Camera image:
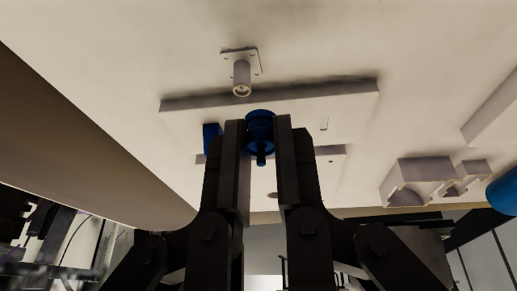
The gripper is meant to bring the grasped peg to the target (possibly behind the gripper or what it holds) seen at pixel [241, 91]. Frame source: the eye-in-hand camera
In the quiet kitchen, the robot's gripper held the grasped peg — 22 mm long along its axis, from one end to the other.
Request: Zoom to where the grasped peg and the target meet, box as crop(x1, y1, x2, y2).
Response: crop(220, 50, 330, 160)
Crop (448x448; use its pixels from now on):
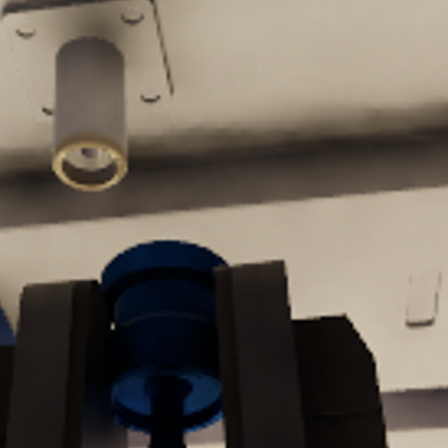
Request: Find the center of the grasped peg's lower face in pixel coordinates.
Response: (167, 278)
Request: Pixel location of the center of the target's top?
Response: (89, 167)
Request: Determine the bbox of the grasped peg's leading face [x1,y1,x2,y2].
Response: [100, 237, 235, 315]
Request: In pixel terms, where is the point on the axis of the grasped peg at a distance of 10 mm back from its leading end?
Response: (168, 360)
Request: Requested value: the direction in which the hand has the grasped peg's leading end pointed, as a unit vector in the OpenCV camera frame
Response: [0.00, -0.87, 0.50]
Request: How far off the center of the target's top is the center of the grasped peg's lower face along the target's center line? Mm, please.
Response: 13.5 mm
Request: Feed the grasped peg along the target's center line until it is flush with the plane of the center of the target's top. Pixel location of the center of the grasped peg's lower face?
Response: (166, 176)
